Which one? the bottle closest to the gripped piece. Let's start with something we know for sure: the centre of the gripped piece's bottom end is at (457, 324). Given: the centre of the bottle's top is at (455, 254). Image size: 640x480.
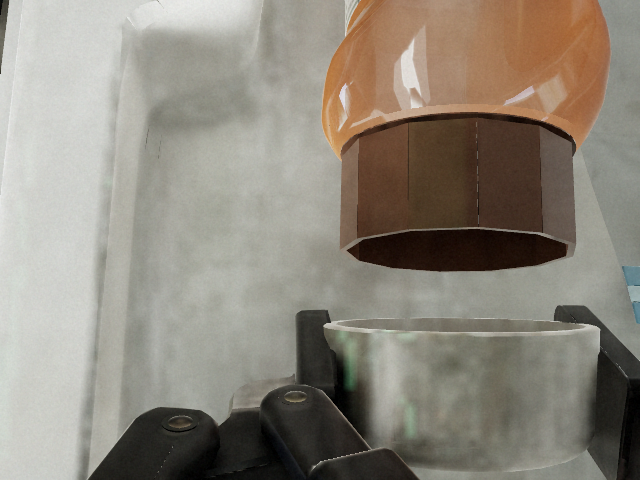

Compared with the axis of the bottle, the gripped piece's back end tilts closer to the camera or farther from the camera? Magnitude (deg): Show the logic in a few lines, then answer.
If it were straight, the gripped piece would be seen about 85° from end-on
It's seen about 93° from end-on
Its back end leans 93 - 85 = 8° farther from the camera, so its leading end points closer to the camera
So: farther, 8 deg
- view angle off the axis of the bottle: 79 deg
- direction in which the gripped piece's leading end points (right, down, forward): [0.00, -1.00, 0.06]
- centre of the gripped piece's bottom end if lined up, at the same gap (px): (455, 323)
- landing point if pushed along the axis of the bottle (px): (456, 254)
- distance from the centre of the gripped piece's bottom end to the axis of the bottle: 0.3 mm
